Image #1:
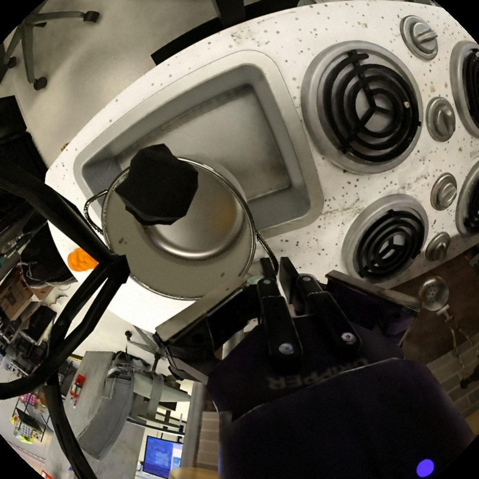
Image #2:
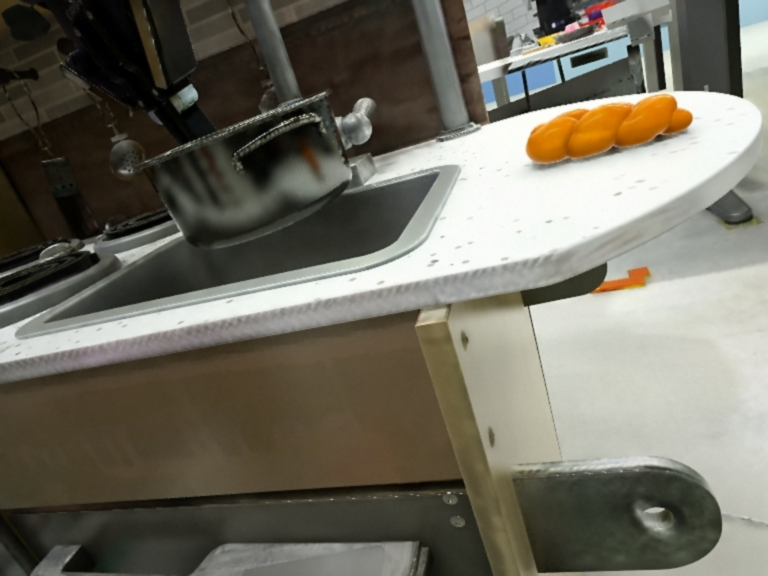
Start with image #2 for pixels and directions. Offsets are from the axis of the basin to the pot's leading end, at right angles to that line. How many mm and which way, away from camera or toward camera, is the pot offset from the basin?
21.5 mm away from the camera.

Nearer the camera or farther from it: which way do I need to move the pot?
Nearer the camera.

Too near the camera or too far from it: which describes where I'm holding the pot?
Too far from it.

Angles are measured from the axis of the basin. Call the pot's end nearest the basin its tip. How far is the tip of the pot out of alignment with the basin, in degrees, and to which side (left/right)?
3 degrees, right

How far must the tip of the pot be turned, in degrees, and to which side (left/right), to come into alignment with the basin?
3 degrees, left

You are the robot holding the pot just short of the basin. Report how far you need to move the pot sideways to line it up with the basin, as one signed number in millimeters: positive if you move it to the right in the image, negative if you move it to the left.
-17.6 mm

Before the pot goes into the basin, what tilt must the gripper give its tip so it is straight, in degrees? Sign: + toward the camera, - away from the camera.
+2°
